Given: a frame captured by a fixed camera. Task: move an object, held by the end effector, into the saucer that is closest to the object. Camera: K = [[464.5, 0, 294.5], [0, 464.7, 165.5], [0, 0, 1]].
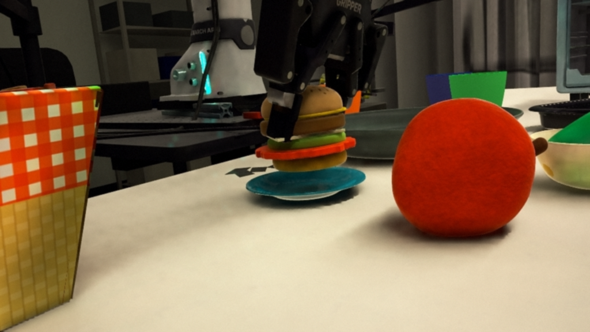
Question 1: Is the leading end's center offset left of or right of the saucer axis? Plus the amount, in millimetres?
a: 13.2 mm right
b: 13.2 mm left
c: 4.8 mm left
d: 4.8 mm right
d
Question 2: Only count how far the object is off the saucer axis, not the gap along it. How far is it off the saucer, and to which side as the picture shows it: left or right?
4.8 mm to the right
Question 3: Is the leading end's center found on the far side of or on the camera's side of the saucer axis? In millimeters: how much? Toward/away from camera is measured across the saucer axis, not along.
Unclear from this view: somewhere between 8.0 mm to the camera's side and 9.0 mm to the far side. I'd look again from closer, or from another side.
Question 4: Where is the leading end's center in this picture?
(310, 165)
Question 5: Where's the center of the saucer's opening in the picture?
(305, 179)
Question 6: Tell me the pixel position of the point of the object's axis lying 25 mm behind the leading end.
(307, 135)
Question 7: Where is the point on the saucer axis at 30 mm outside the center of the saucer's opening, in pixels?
(302, 143)
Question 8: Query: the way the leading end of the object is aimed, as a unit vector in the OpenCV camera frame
[0.10, 0.98, 0.16]
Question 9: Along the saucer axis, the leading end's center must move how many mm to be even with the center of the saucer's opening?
10.9 mm
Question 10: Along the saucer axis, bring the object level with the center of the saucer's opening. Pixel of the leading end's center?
(311, 178)
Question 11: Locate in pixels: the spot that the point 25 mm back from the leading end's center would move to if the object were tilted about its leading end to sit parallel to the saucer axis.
(307, 135)
